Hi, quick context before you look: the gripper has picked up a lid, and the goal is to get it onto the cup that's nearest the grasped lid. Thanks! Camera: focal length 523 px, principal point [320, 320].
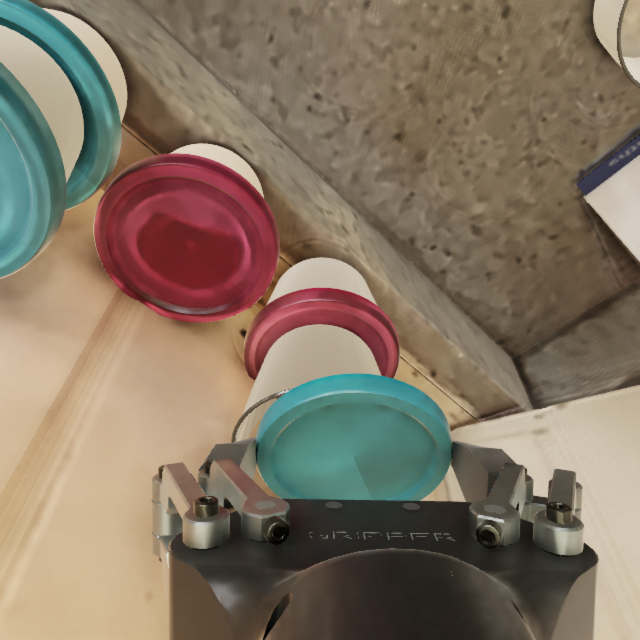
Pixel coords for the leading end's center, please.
[352, 445]
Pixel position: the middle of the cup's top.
[319, 451]
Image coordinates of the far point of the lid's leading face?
[352, 503]
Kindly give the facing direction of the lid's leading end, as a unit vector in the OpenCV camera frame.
[0.01, -0.59, 0.81]
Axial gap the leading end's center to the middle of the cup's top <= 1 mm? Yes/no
No
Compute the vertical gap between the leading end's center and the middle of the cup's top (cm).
0.34 cm
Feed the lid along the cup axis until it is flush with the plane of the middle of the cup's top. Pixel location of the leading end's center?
[352, 438]
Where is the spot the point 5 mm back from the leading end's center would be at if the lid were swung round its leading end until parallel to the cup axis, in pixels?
[353, 454]
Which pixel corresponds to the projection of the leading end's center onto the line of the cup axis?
[318, 457]
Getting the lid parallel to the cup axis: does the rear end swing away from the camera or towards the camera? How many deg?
Away, 1°
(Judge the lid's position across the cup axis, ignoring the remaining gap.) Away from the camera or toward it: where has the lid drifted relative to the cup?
Toward it
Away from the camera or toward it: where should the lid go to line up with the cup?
Away from it
